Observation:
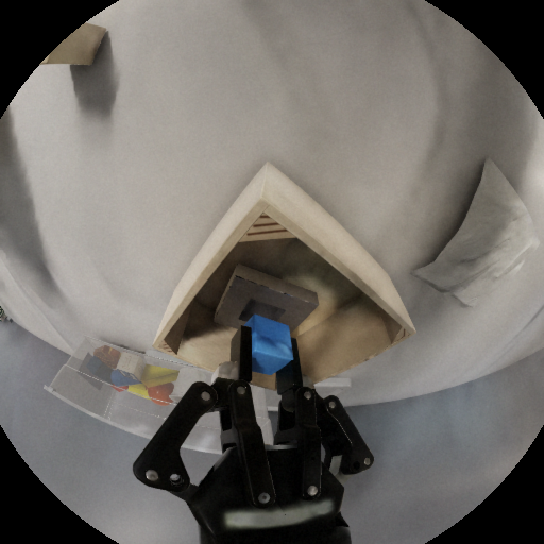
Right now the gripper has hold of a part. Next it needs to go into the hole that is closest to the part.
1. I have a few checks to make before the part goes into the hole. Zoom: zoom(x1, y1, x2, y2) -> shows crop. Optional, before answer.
zoom(190, 260, 330, 400)
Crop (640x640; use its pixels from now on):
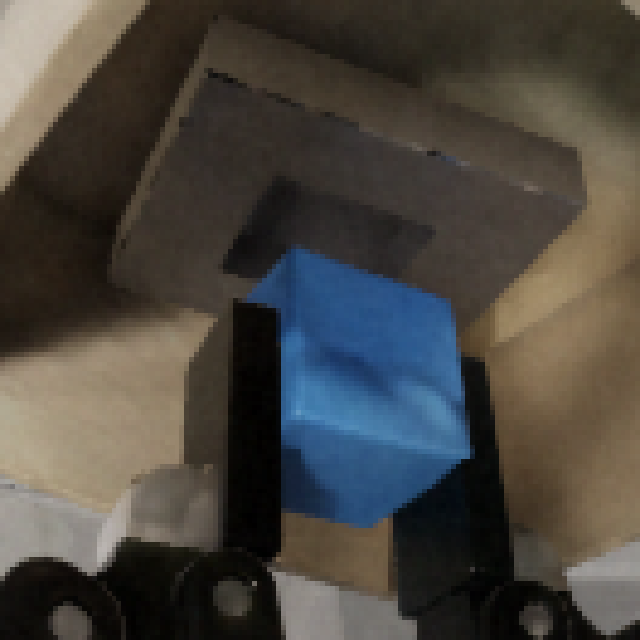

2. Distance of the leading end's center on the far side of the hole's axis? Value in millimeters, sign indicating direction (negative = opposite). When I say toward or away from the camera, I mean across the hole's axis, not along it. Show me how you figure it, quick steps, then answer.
Leading end at [329, 317], hole at [324, 250]
Gap along the axis ≈ 17.6 mm
Pushed straight in, it lands at [333, 232]
Its miss has a component of 18.4 px nearer to the camera
Scale that way ≈ 3.61 px/mm
Offset = 18.4 / 3.61 = 5.1 mm
Final answer: -5.1

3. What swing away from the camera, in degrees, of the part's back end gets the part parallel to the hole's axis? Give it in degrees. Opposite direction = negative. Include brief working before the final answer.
Leading end at [329, 317]
20 mm back along its center line: [334, 425]
If it were straight, that would be at [324, 426]
The difference has a component of 1.1 px nearer to the camera
At about 3.14 px/mm, that's 1.1 / 3.14 = 0.4 mm
Its back end leans asin(0.4 / 20) = 1° that way, so its leading end points further from the camera
Final answer: +1

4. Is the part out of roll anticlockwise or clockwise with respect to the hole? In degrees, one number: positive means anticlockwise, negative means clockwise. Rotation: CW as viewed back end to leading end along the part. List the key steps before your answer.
Across its leading end, its midline runs from [248, 289] to [404, 341]
Matched to the hole, that would run from [243, 296] to [410, 335]
So it's rolled about 7° clockwise
Final answer: -7

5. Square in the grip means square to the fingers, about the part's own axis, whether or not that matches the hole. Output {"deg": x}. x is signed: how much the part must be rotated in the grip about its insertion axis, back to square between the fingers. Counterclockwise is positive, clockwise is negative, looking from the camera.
{"deg": 7}
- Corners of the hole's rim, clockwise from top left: [275, 174], [439, 228], [366, 314], [217, 269]
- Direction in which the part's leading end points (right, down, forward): [-0.06, -0.63, 0.77]
